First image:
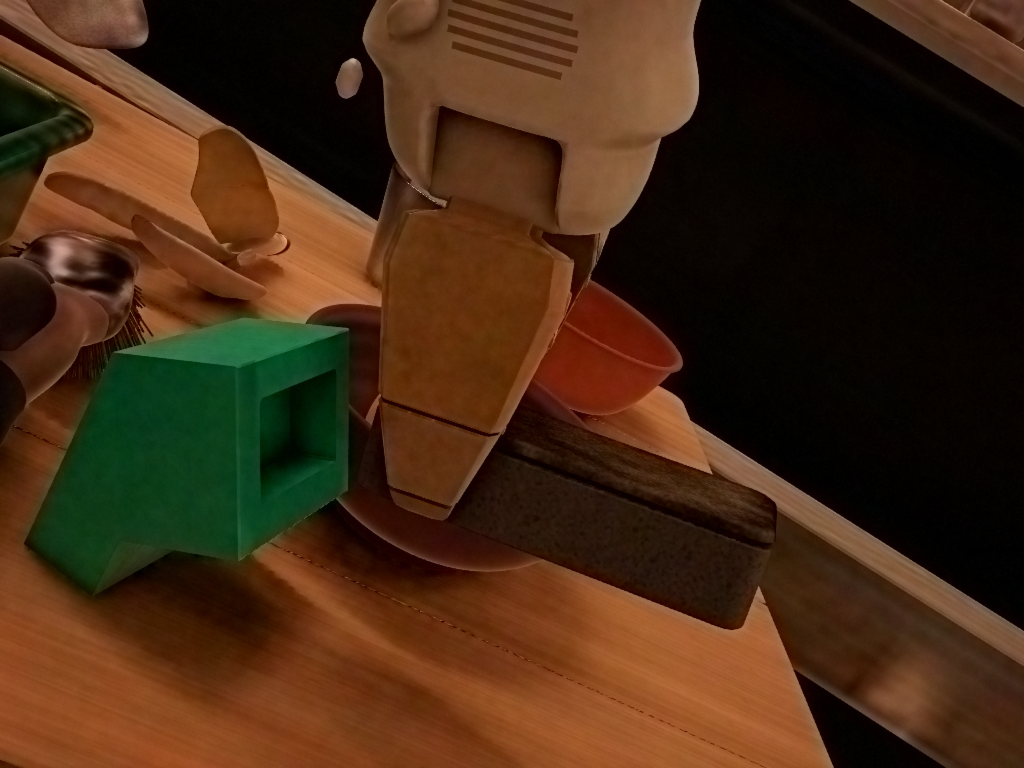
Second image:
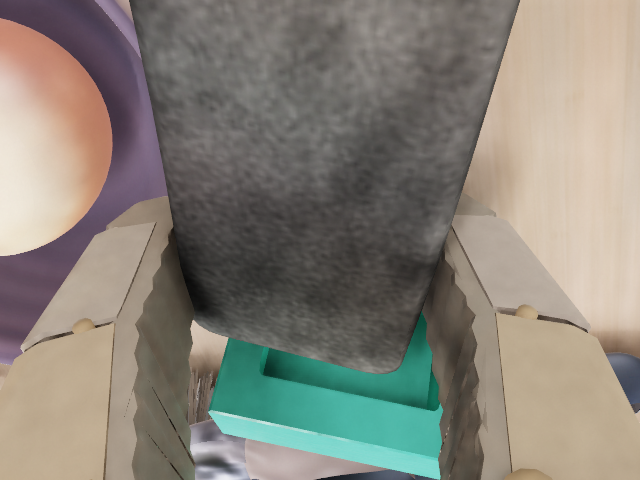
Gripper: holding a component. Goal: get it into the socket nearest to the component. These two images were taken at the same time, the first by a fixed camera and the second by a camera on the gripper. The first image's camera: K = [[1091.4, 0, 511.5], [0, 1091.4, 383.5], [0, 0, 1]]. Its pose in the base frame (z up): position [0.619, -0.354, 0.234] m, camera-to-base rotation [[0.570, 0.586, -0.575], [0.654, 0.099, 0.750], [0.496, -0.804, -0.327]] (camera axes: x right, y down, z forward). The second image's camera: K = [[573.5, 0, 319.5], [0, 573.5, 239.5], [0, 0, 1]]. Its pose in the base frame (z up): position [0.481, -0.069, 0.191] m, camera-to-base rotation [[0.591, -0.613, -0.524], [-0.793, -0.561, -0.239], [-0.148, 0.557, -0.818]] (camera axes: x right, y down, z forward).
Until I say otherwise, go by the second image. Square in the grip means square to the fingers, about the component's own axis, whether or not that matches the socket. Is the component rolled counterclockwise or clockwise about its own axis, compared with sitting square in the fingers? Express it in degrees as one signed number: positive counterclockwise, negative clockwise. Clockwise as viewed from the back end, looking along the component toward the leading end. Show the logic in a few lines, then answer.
Across its leading end, its midline runs from (226, 282) to (394, 323)
Square in the fingers, that would run from (220, 302) to (395, 302)
So it's rolled about 16° clockwise
So: -16
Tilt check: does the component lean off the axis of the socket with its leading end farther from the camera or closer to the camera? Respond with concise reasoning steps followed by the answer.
If it were straight, the component would be seen about 20° from end-on
It's seen about 34° from end-on
Its back end leans 34 - 20 = 14° farther from the camera, so its leading end points closer to the camera
So: Closer
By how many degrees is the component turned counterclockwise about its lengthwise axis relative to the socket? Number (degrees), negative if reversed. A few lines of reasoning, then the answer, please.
Across its leading end, its midline runs from (226, 282) to (394, 323)
Matched to the socket, that would run from (224, 286) to (395, 317)
So it's rolled about 4° clockwise
So: -4
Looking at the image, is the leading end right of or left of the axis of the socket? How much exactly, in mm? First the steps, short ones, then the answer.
Leading end at (308, 302), socket at (357, 334)
Gap along the axis ≈ 24.7 mm
Pushed straight in, it lands at (305, 331)
Its miss has a component of 51.5 px left
Scale that way ≈ 3.53 px/mm
Offset = 51.5 / 3.53 = 14.6 mm
So: Left, 14.6 mm
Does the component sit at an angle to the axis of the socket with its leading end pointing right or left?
Right
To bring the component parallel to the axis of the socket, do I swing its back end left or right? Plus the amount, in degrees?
Right, 4 degrees
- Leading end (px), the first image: (389, 424)
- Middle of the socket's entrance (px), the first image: (300, 432)
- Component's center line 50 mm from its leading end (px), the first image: (529, 477)
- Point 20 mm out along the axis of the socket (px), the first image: (356, 440)
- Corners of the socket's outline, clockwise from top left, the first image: (259, 399), (336, 368), (336, 461), (260, 504)
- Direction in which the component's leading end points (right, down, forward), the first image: [-0.93, -0.33, 0.18]
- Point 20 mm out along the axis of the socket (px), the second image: (367, 312)
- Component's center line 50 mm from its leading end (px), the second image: (320, 143)
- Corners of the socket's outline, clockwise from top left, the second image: (283, 264), (451, 298), (439, 412), (257, 374)
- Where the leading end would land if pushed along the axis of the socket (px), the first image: (322, 415)
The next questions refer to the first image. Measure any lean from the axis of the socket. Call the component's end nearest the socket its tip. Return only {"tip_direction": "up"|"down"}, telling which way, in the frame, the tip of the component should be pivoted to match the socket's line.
{"tip_direction": "down"}
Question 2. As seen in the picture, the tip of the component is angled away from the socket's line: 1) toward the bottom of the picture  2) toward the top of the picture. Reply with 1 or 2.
2
